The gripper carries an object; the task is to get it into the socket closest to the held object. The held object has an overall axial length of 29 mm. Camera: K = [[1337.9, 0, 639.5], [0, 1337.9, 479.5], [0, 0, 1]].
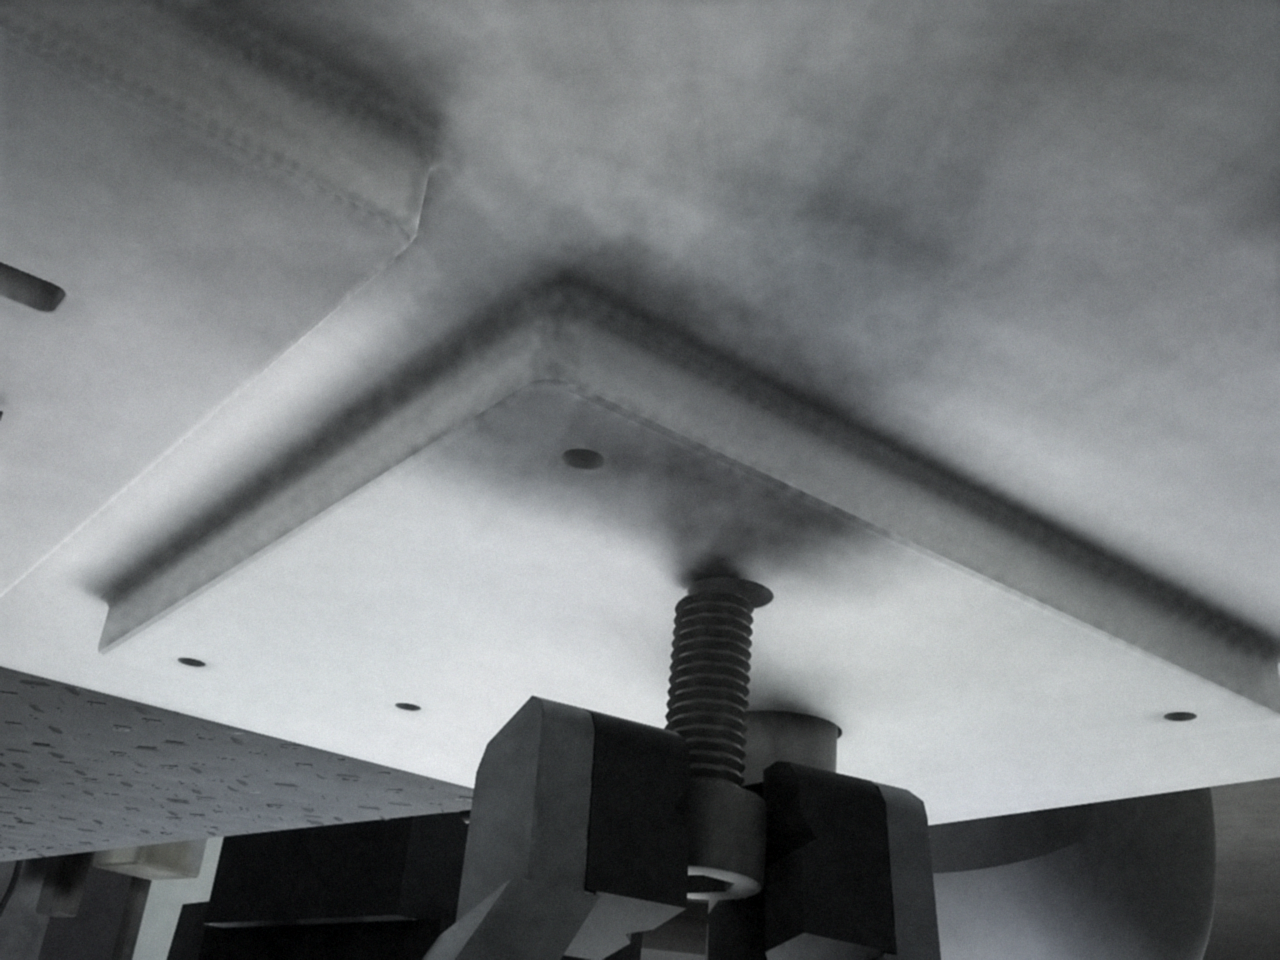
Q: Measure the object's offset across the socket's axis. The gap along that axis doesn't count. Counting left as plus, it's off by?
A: 1.5 mm
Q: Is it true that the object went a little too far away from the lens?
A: No
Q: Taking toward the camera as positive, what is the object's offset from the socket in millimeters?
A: 1.7 mm
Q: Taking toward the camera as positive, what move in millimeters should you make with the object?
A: -1.7 mm
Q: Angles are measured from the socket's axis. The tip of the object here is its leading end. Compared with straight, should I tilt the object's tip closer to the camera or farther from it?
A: Closer to the camera.
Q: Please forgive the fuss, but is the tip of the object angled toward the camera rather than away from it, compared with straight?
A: No
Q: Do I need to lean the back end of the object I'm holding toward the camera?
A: No.
